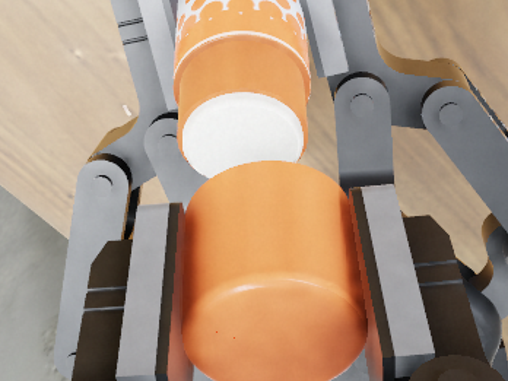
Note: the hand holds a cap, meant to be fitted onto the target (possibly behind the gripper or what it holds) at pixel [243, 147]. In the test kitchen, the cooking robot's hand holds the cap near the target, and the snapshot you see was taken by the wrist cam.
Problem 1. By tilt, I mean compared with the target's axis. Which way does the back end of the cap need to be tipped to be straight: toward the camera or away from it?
The back end needs to be tipped away from the camera.
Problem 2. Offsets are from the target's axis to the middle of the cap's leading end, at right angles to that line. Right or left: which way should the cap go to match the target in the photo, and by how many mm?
Left, 4 mm
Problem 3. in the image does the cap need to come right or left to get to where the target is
left
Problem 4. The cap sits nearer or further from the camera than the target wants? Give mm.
Nearer, 8 mm.
